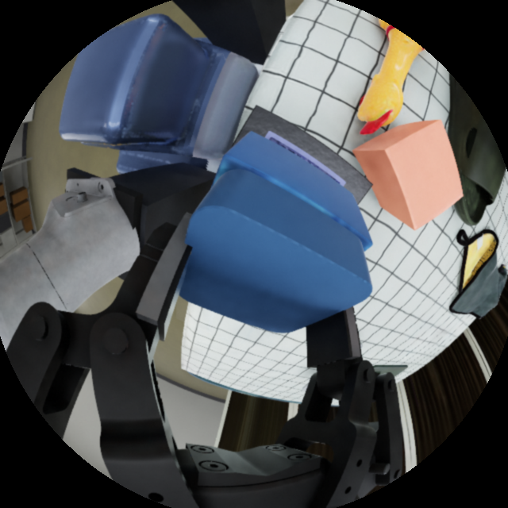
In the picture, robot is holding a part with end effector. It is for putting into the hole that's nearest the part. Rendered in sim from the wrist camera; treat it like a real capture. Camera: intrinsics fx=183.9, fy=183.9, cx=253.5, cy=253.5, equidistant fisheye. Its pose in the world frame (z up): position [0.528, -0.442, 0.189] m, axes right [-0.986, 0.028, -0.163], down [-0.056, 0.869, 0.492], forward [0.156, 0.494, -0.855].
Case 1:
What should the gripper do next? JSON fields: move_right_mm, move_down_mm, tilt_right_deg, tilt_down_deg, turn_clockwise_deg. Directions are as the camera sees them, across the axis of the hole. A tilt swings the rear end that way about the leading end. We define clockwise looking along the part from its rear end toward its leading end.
{"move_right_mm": 4.6, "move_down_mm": 0.7, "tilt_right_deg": 2, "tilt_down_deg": -19, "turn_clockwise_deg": 1}
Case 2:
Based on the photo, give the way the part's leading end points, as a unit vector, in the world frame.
[-0.04, -0.32, -0.95]
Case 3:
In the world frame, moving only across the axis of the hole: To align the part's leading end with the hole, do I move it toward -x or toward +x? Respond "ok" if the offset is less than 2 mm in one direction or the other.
-x
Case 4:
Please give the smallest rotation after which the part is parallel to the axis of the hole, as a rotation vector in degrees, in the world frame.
[19, -2, 0]
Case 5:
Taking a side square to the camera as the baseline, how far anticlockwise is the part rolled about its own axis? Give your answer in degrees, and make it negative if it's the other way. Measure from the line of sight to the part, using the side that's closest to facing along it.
-22
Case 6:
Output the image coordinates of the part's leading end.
(276, 204)
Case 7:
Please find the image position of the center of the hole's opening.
(285, 192)
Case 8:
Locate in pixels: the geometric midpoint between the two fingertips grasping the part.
(265, 267)
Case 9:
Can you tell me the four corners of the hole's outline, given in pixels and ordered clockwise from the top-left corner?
(270, 136), (340, 183), (295, 242), (231, 204)
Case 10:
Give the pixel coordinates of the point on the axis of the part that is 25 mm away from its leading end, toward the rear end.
(271, 234)
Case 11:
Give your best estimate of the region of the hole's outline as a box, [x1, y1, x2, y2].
[231, 136, 340, 242]
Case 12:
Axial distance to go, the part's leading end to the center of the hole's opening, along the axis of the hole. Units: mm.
Hard to tell from nearly end-on: roughly 41 to 57 mm. A look from the side would help.
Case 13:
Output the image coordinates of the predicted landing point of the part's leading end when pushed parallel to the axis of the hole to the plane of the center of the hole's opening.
(279, 190)
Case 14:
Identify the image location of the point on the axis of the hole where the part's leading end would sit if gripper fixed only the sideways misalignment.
(284, 206)
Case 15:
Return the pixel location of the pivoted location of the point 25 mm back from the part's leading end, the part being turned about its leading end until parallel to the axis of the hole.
(273, 218)
